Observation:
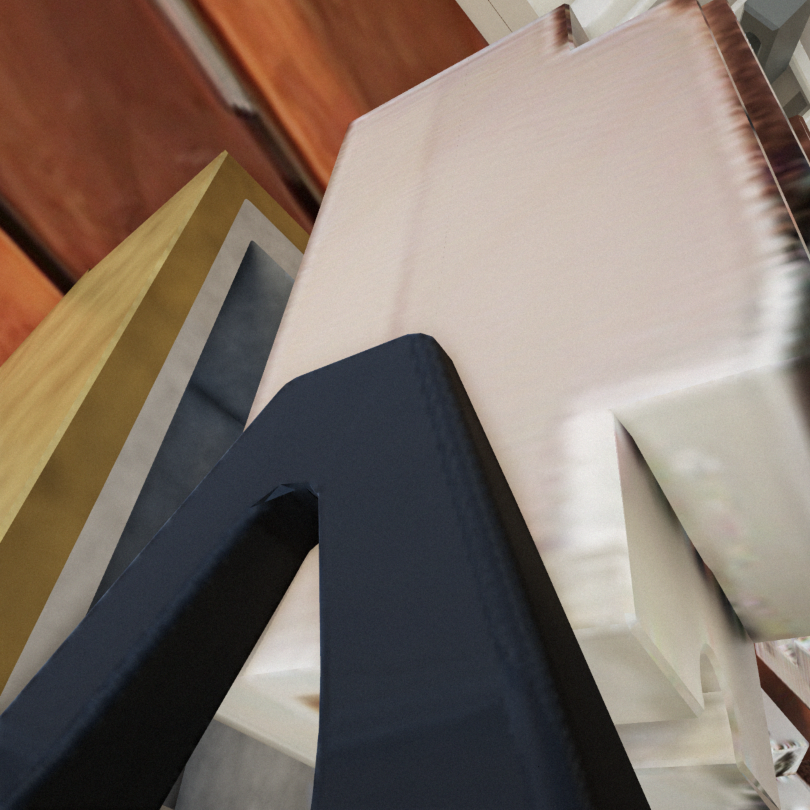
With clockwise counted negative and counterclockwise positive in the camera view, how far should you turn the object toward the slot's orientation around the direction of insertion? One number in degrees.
-3°
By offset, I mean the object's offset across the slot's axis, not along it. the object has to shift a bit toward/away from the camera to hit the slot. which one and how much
away, 1.4 mm
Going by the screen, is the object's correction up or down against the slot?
The correction is down on the screen.
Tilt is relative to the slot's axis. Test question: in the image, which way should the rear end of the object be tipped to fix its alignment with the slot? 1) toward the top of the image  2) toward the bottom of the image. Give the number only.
1
